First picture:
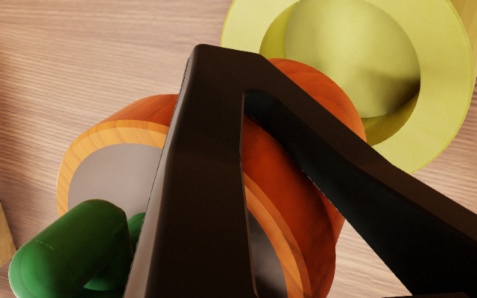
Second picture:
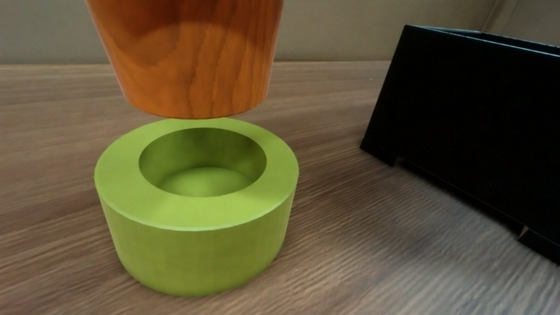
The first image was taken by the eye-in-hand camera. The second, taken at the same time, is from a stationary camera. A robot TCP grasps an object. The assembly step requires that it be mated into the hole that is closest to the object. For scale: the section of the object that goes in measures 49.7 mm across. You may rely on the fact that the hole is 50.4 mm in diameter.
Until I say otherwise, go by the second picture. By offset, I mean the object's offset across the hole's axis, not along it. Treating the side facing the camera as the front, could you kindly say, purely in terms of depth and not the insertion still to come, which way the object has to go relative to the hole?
Toward the back
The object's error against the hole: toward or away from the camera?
Toward
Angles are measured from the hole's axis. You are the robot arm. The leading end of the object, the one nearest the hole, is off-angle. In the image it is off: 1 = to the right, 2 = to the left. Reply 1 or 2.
1
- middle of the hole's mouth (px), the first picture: (334, 77)
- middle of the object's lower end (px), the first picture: (287, 136)
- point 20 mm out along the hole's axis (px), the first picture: (313, 104)
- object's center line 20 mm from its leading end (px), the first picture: (253, 171)
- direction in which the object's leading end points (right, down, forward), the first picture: [0.47, -0.44, 0.76]
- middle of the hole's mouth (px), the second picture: (206, 155)
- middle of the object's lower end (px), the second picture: (200, 91)
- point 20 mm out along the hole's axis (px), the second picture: (206, 111)
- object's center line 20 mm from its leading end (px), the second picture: (194, 24)
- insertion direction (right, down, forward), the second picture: [-0.14, 0.83, 0.54]
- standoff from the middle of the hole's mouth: 30.0 mm
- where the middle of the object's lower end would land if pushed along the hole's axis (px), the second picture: (202, 164)
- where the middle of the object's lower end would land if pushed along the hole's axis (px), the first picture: (321, 91)
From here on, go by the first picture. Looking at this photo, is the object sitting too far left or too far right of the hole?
It's sitting too far left.
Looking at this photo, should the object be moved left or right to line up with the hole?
It should be moved right.
